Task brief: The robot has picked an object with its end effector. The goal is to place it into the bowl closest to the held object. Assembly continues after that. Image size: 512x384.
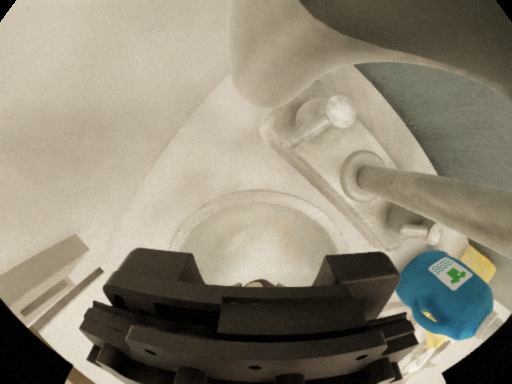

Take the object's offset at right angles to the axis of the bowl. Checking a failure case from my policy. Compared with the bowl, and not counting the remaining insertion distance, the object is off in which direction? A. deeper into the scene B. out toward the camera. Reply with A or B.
A

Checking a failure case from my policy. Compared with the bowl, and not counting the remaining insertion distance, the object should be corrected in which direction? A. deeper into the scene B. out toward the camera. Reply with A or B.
B

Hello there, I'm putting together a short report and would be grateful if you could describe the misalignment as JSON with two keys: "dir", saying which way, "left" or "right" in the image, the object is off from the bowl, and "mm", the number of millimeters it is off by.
{"dir": "right", "mm": 1.7}

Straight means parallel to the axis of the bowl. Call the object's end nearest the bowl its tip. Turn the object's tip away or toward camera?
toward
